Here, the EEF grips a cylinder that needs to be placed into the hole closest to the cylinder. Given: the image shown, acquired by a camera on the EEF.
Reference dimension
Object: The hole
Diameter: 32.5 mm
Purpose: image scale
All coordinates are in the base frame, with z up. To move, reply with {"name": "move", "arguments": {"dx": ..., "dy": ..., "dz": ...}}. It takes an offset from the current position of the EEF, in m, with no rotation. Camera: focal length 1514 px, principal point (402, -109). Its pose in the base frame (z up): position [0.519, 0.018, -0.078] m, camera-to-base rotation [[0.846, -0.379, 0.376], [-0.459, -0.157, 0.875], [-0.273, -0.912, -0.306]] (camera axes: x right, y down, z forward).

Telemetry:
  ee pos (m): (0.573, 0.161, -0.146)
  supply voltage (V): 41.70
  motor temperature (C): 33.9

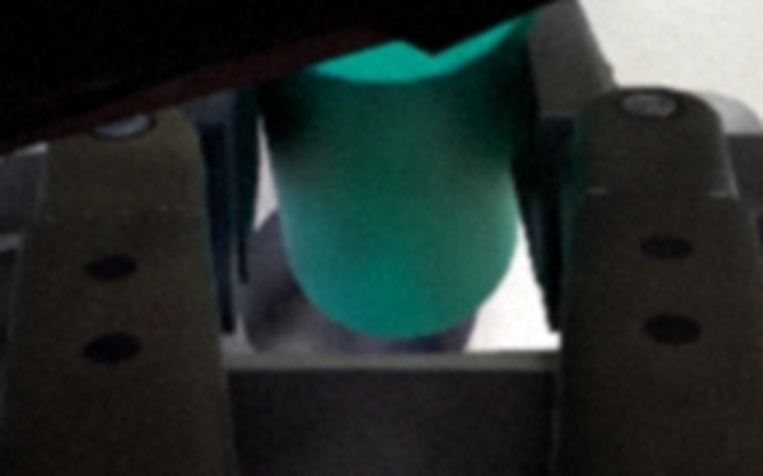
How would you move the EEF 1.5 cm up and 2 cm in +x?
{"name": "move", "arguments": {"dx": 0.020, "dy": 0.000, "dz": 0.015}}

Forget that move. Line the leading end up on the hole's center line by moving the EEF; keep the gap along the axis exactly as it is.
{"name": "move", "arguments": {"dx": -0.005, "dy": 0.000, "dz": 0.000}}

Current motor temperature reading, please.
33.9 C
